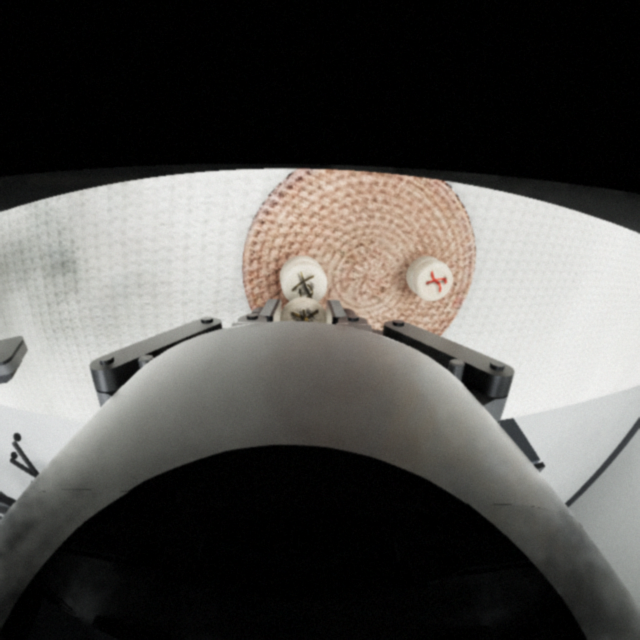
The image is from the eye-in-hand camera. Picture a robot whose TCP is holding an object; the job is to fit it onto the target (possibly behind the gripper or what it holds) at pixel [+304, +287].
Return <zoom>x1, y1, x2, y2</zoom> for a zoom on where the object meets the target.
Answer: <zoom>220, 230, 380, 390</zoom>
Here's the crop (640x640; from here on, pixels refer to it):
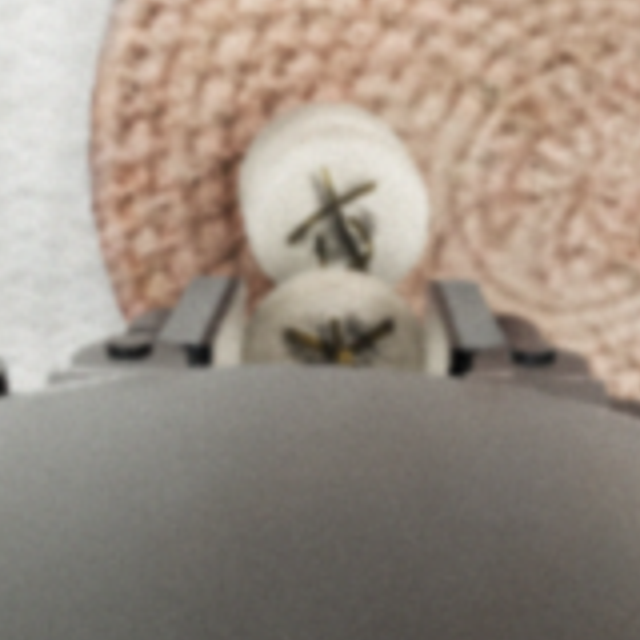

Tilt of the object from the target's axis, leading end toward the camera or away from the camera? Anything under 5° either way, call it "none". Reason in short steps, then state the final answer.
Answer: If it were straight, the object would be seen about 30° from end-on
It's seen about 16° from end-on
Its tail end leans 30 - 16 = 14° toward the camera, so its leading end points away from the camera
=> away

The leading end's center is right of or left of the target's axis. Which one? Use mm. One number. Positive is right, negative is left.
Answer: -2.8

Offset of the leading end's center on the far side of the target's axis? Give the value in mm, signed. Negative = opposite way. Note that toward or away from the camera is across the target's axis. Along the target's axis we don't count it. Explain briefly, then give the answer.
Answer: Leading end at (334, 356), target at (339, 228)
Gap along the axis ≈ 8.4 mm
Pushed straight on, it lands at (331, 327)
Its miss has a component of 97.8 px away from the camera
Scale that way ≈ 6.23 px/mm
Offset = 97.8 / 6.23 = 15.7 mm
=> 15.7

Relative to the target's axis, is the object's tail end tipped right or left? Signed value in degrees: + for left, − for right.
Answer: 2

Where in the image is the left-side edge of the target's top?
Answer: (248, 239)

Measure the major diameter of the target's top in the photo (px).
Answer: 180 px

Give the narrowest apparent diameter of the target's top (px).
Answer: 164 px

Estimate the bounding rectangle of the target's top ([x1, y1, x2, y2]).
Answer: [249, 143, 428, 306]

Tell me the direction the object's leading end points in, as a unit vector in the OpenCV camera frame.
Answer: [-0.04, -0.29, 0.96]

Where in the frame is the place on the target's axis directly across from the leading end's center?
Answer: (342, 254)
